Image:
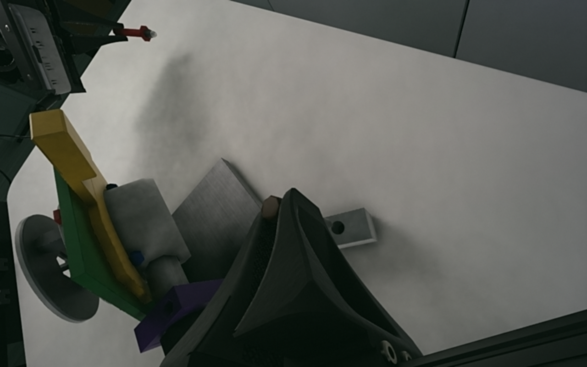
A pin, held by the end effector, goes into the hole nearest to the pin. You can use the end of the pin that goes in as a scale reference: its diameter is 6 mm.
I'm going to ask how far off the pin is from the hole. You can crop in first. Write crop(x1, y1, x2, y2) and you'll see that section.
crop(280, 180, 380, 280)
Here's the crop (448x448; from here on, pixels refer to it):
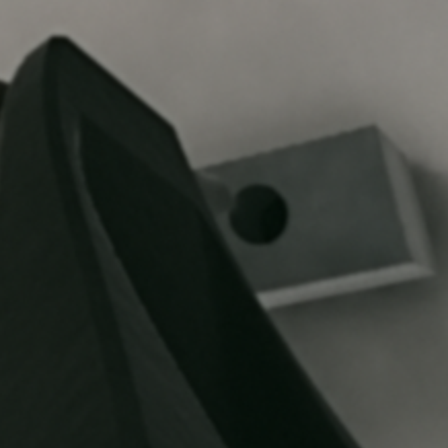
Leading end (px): [230, 202]
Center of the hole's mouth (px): [257, 214]
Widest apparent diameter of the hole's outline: 61 px
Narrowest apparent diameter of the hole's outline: 59 px
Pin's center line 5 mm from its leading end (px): [213, 197]
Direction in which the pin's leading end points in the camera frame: [0.61, 0.27, 0.75]
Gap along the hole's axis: 0.0102 m
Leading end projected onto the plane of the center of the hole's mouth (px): [248, 209]
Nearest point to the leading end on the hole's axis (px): [239, 207]
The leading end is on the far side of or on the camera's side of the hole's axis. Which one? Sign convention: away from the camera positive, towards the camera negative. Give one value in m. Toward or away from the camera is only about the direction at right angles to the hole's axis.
0.0016
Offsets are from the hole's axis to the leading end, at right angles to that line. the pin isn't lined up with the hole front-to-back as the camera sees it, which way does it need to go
forward, toward the camera
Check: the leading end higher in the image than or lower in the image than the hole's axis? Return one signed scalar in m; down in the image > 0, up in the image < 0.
-0.0002
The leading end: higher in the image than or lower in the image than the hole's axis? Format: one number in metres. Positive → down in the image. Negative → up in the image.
-0.0002
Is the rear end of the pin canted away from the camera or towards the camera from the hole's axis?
Away
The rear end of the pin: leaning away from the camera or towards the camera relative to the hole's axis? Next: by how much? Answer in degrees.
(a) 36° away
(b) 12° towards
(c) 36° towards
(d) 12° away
d
